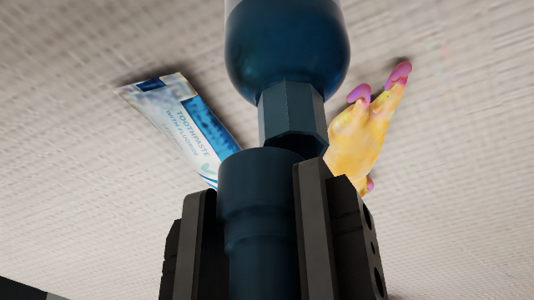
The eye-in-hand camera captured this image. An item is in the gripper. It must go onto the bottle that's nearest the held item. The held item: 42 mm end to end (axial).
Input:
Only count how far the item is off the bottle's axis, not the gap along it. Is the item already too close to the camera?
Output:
No

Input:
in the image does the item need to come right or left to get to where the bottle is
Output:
right
